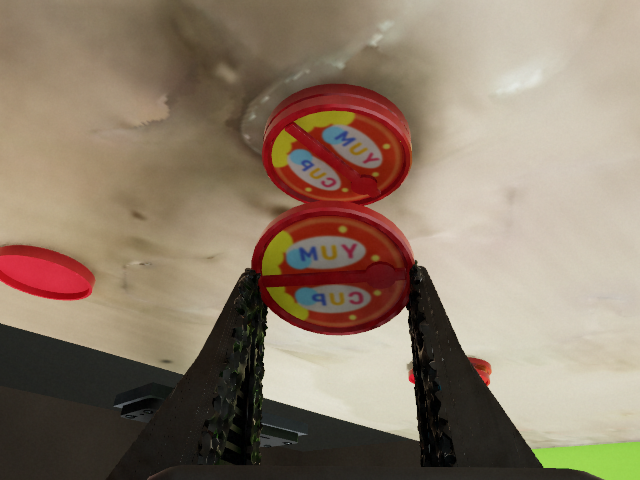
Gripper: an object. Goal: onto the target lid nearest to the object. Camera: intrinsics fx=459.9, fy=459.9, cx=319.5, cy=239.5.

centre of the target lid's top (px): [336, 164]
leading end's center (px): [333, 270]
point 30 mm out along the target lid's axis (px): [333, 240]
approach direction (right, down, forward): [0.05, -0.84, 0.55]
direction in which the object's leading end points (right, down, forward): [0.09, -0.58, 0.81]
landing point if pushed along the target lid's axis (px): [337, 183]
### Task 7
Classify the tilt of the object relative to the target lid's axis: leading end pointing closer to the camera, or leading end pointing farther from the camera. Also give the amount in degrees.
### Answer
farther, 21.3°
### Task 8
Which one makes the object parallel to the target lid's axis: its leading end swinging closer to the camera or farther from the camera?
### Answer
closer
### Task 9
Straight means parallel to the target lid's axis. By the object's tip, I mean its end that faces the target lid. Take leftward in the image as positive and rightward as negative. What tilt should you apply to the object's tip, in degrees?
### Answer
2.3°
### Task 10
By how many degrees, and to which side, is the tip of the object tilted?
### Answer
2.3° to the right
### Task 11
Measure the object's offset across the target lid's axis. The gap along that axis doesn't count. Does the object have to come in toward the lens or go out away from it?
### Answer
in
